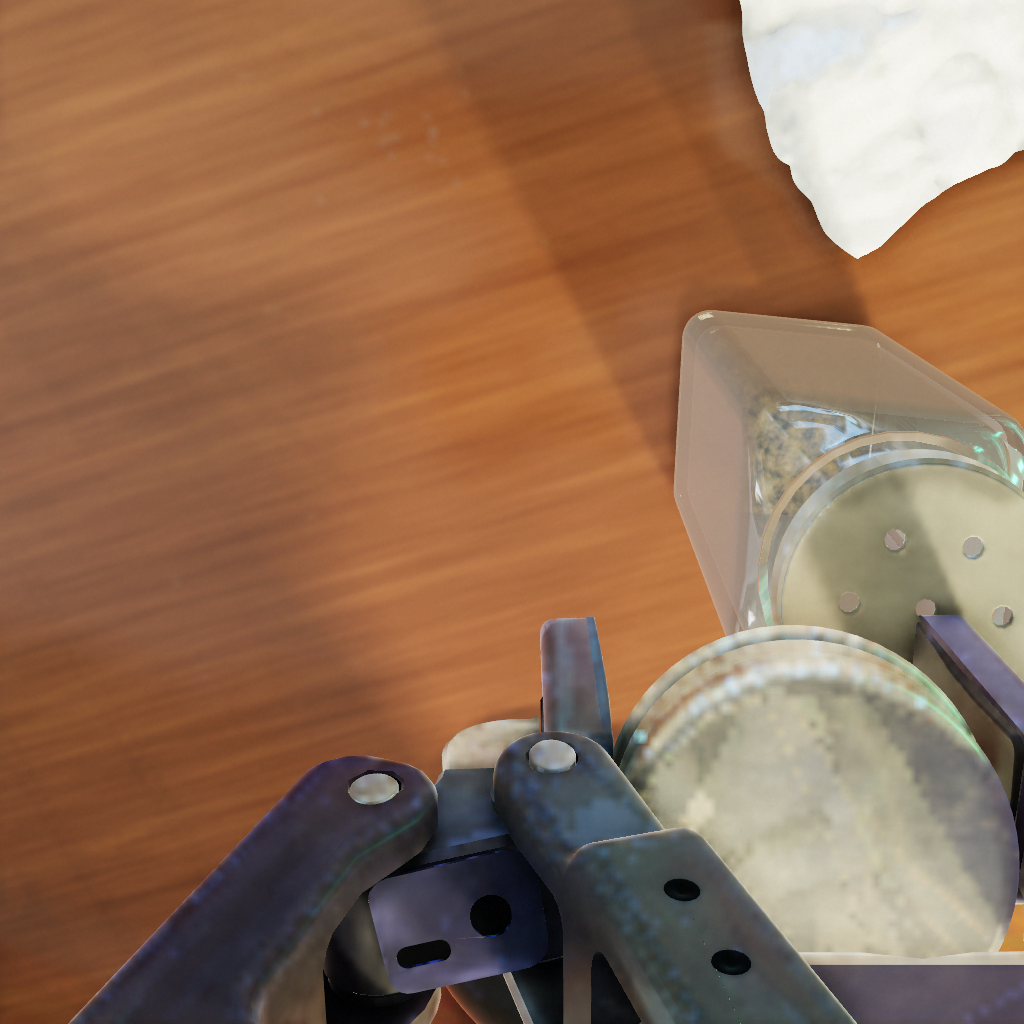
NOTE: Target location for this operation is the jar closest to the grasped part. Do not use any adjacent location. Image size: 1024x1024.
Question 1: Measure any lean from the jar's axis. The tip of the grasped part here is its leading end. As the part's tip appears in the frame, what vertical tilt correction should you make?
Tip tilted up
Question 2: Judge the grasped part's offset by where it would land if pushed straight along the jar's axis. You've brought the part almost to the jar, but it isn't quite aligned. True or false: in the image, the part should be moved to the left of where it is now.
False
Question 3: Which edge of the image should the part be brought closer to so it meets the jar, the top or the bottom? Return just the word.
top
